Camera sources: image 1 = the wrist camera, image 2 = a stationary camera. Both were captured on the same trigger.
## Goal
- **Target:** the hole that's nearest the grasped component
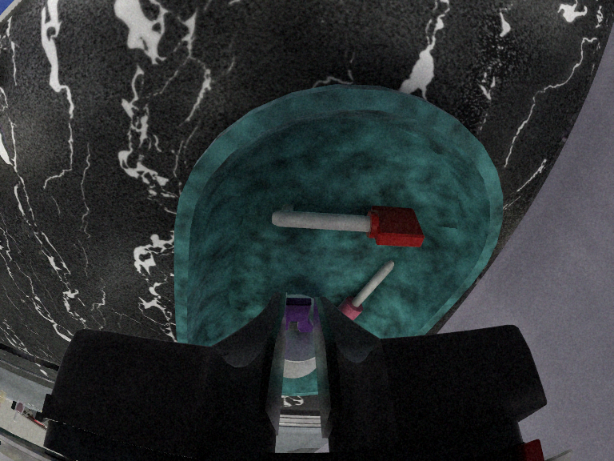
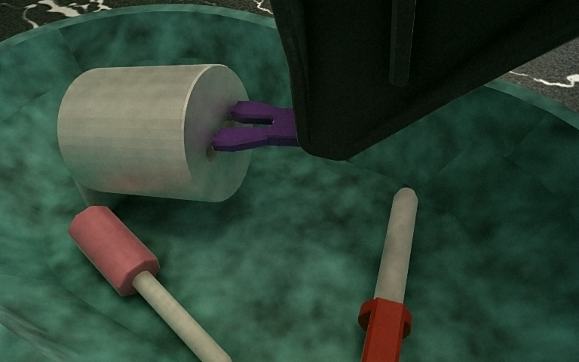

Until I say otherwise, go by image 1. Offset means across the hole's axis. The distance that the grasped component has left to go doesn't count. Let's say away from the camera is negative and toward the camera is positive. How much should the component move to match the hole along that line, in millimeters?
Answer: -2 mm
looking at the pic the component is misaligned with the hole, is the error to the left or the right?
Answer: to the left
